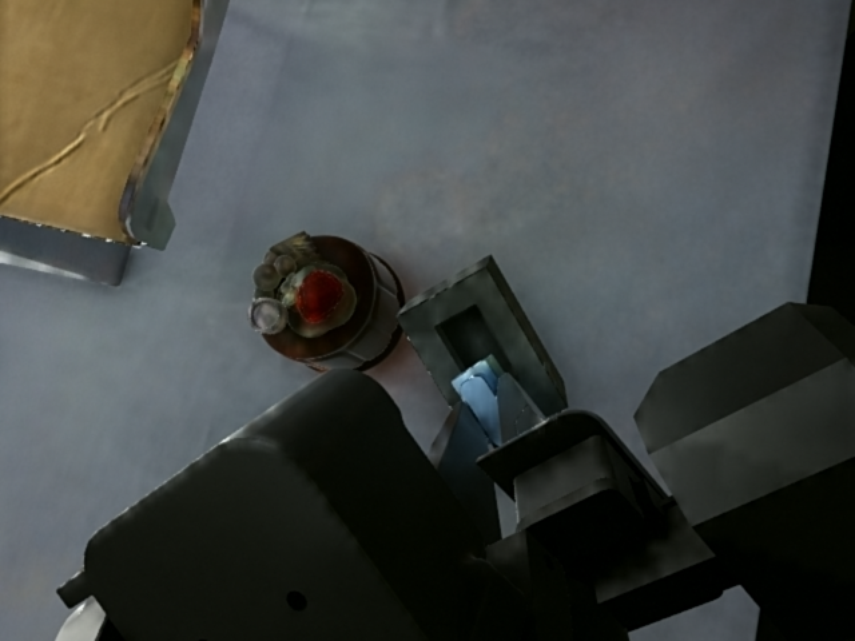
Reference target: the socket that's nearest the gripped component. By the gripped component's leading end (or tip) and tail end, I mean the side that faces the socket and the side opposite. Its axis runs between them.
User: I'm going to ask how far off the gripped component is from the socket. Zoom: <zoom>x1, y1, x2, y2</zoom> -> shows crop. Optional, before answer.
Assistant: <zoom>350, 270, 690, 610</zoom>
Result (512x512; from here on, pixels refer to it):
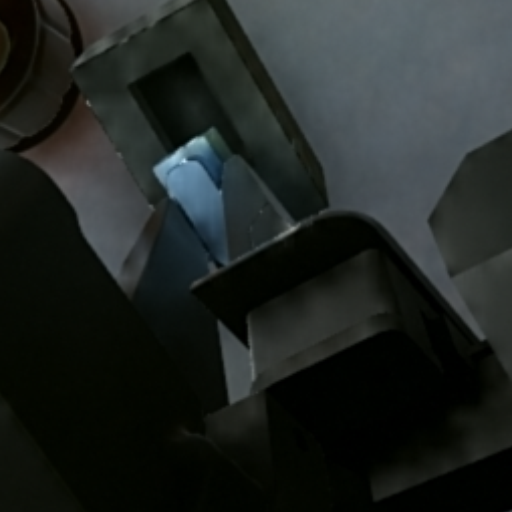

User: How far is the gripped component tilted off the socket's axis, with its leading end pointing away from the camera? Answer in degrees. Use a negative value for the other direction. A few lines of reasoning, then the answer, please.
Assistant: Leading end at (223, 195)
10 mm back along its center line: (213, 207)
If it were straight, that would be at (221, 212)
The difference has a component of 2.9 px towards the camera
At about 3.86 px/mm, that's 2.9 / 3.86 = 0.8 mm
Its tail end leans asin(0.8 / 10) = 5° that way, so its leading end points away from the camera
Final answer: 5

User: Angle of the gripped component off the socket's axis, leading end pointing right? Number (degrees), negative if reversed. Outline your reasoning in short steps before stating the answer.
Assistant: Leading end at (223, 195)
10 mm back along its center line: (213, 207)
If it were straight, that would be at (221, 212)
The difference has a component of 8.8 px left
At about 4.26 px/mm, that's 8.8 / 4.26 = 2.1 mm
Its tail end leans asin(2.1 / 10) = 12° that way, so its leading end points right
Final answer: 12

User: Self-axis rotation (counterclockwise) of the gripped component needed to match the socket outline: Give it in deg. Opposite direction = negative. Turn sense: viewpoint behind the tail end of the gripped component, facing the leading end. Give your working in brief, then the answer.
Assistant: Across its leading end, its midline runs from (188, 142) to (259, 249)
Matched to the socket, that would run from (194, 139) to (253, 252)
So it's rolled about 6° counterclockwise
Final answer: -6

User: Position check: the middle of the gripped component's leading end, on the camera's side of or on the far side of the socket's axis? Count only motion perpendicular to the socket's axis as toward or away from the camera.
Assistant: Far side
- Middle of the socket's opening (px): (191, 125)
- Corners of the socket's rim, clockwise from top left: (125, 85), (189, 50), (257, 166), (193, 197)
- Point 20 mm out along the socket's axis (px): (184, 154)
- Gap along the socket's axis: 4.2 mm
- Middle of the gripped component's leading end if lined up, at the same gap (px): (190, 131)
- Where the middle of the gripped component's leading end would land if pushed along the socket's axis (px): (224, 189)
